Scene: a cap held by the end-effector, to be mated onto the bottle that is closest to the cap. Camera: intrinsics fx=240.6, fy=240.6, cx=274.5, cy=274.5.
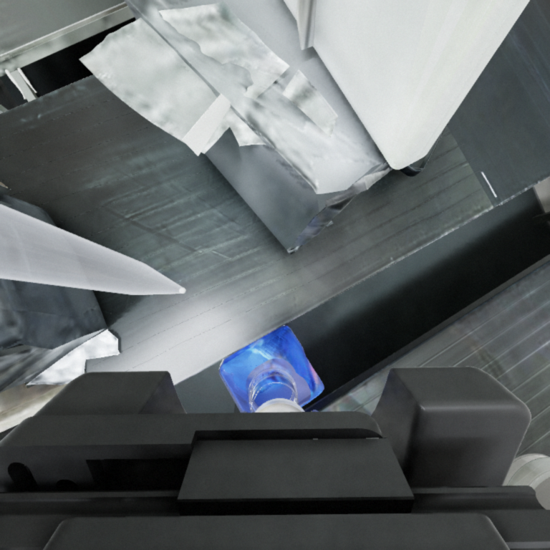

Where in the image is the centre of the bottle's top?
(274, 406)

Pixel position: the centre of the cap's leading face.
(280, 435)

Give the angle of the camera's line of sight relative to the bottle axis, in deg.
24°

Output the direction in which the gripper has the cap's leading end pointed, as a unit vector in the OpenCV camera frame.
[0.01, 0.40, 0.92]

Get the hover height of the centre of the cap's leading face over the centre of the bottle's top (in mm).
15 mm

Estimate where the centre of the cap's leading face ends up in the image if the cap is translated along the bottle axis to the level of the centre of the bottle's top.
(277, 422)

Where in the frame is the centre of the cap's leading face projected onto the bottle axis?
(277, 417)

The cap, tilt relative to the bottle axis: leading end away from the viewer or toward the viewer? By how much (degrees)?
away, 19°

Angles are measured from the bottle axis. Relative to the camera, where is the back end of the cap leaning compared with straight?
Toward the camera

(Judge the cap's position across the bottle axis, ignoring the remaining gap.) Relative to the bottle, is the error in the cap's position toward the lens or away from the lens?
Away from the lens

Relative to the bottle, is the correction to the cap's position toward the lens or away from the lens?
Toward the lens
